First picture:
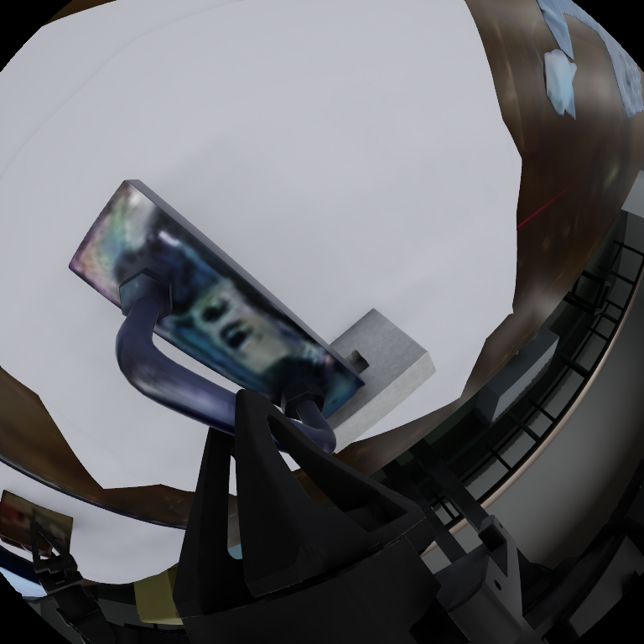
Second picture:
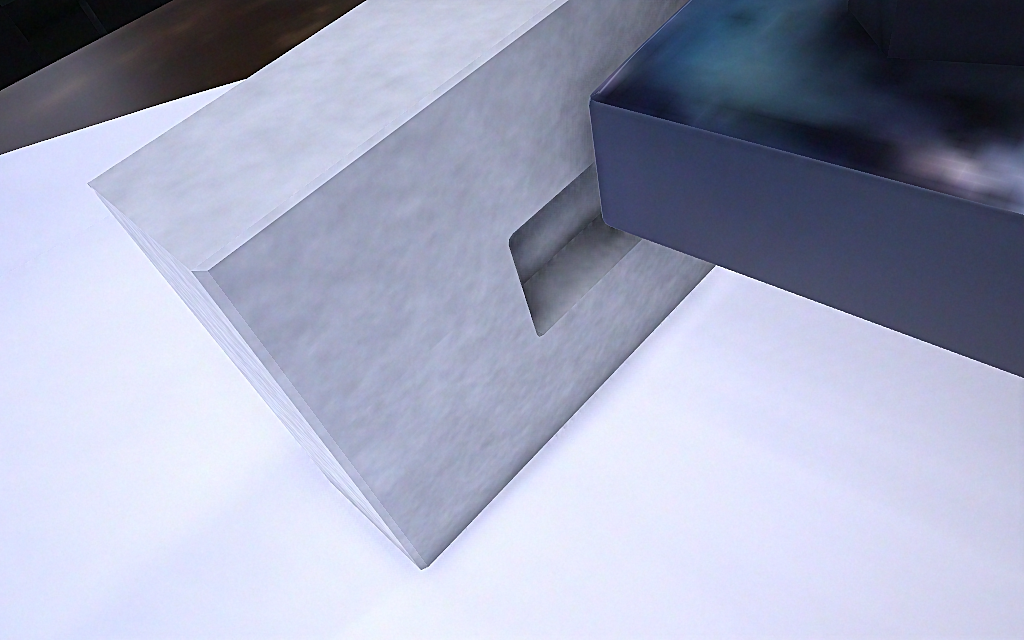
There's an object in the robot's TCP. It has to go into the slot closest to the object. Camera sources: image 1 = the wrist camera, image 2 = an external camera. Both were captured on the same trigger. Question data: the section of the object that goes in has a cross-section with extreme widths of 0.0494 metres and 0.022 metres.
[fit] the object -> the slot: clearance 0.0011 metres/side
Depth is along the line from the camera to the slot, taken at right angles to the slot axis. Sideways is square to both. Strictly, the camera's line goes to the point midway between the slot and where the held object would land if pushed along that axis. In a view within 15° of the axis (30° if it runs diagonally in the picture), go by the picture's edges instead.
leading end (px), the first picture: (336, 396)
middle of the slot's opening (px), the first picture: (338, 376)
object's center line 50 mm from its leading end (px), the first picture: (292, 368)
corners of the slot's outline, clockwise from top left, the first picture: (309, 387), (355, 349), (370, 365), (320, 405)
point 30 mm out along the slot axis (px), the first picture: (320, 357)
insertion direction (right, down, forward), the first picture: [0.51, 0.62, 0.60]
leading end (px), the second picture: (676, 76)
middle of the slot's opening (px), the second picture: (624, 199)
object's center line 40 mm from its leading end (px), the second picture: (958, 134)
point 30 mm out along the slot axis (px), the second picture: (781, 265)
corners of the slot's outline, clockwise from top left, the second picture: (506, 238), (709, 59), (713, 169), (538, 339)
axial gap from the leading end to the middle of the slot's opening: 5.3 mm
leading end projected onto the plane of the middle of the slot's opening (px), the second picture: (648, 68)
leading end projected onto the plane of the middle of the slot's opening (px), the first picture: (340, 399)
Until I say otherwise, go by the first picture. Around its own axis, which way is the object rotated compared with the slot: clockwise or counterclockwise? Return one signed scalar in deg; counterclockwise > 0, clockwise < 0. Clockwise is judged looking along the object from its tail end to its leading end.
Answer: -3
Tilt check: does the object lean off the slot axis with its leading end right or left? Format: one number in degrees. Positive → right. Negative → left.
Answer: 7
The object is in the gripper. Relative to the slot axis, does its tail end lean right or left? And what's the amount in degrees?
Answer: left, 7°
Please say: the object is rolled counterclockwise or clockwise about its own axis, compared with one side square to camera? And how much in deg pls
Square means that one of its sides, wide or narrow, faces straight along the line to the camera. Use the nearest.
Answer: clockwise, 21°
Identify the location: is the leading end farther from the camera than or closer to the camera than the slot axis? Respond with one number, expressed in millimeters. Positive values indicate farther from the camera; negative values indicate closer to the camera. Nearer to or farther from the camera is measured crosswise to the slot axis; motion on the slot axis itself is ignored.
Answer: -18.2
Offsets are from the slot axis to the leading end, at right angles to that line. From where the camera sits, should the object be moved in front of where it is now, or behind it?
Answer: behind
